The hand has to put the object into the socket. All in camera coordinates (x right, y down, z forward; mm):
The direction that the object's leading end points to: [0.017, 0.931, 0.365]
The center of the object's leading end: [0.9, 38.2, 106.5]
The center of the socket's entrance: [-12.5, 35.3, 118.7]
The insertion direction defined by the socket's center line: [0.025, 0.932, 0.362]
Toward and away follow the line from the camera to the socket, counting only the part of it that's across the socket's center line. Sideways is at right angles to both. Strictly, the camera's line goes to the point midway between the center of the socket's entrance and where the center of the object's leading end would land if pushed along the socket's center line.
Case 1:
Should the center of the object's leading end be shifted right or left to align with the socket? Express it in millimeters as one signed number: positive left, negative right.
12.3
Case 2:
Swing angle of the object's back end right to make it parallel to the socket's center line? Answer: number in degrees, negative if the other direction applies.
-0.4
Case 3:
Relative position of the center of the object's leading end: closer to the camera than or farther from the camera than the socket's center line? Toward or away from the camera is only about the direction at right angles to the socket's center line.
Closer
